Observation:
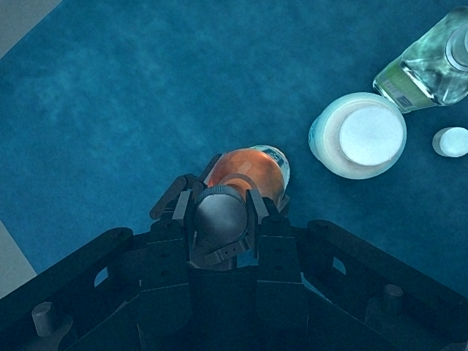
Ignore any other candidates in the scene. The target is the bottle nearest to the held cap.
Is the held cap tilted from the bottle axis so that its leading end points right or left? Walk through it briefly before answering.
Leading end at [220, 209]
10 mm back along its center line: [220, 215]
If it were straight, that would be at [215, 213]
The difference has a component of 4.7 px right
At about 1.76 px/mm, that's 4.7 / 1.76 = 2.7 mm
Its back end leans asin(2.7 / 10) = 16° that way, so its leading end points left
So: Left
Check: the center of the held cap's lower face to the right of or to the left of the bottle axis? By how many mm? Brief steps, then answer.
Leading end at [220, 209], bottle at [231, 199]
Gap along the axis ≈ 29.2 mm
Pushed straight on, it lands at [231, 199]
Its miss has a component of 0.2 px right
Scale that way ≈ 1.43 px/mm
Offset = 0.2 / 1.43 = 0.1 mm
So: Right, 0.1 mm
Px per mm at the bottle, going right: 1.4
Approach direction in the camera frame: [0.21, -0.12, 0.97]
